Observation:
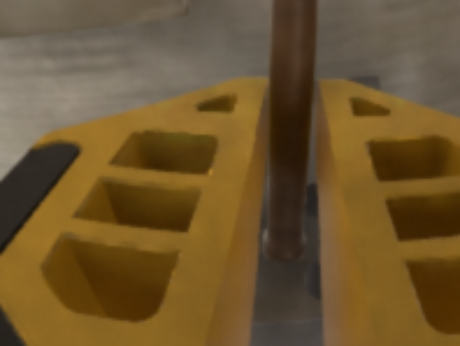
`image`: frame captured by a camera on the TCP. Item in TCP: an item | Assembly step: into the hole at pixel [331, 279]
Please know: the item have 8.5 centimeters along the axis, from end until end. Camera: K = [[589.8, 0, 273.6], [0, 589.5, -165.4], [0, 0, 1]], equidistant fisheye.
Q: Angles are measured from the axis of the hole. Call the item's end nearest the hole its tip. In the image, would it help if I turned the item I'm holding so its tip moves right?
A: Yes
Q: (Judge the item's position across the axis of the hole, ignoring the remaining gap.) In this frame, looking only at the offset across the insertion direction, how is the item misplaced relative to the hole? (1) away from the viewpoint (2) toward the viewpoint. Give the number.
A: 1
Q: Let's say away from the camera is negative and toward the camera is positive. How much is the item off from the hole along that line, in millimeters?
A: -4 mm
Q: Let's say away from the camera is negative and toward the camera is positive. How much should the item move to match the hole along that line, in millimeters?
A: +4 mm
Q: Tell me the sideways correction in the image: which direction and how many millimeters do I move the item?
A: Right, 9 mm
